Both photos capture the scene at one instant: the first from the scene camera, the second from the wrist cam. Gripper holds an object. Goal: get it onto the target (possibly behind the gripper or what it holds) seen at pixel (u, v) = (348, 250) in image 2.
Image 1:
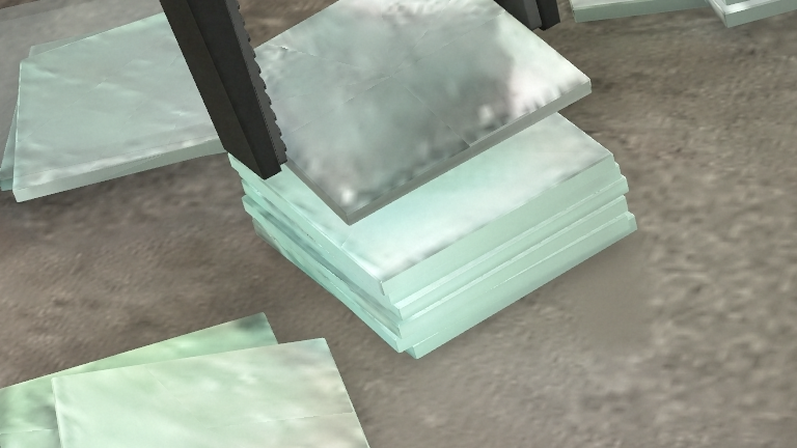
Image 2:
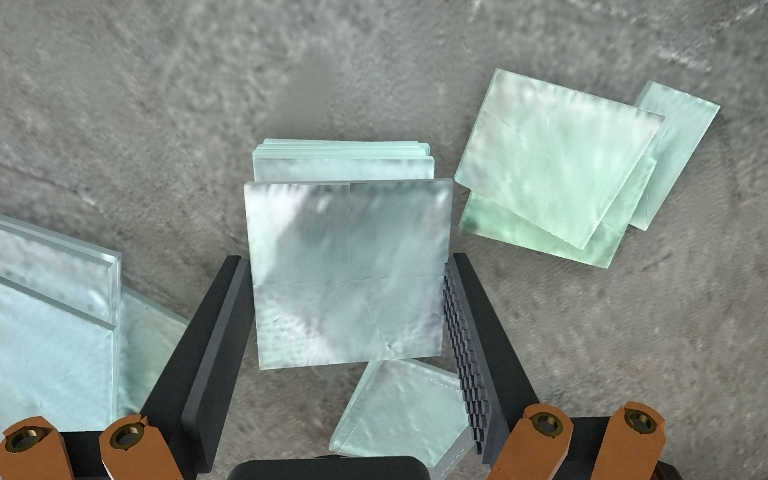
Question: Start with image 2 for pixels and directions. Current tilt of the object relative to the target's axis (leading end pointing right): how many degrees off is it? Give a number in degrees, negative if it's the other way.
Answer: 1
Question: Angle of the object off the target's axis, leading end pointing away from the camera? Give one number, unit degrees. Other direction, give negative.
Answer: 5
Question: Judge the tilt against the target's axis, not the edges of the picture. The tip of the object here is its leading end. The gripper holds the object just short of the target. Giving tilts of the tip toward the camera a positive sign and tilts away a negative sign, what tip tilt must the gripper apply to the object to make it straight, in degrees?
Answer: +5°
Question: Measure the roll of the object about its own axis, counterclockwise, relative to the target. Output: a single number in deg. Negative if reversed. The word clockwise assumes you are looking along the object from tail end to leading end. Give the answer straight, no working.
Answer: 0
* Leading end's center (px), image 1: [393, 87]
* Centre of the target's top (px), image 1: [415, 151]
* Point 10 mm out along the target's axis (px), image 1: [405, 116]
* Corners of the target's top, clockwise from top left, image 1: [226, 152], [451, 32], [614, 151], [375, 283]
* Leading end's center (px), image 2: [350, 277]
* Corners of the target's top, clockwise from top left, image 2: [252, 158], [439, 158], [427, 326], [270, 329]
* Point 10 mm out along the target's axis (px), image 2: [348, 264]
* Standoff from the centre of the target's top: 0.018 m
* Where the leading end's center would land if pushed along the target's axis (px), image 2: [350, 251]
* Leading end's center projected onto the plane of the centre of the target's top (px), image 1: [412, 153]
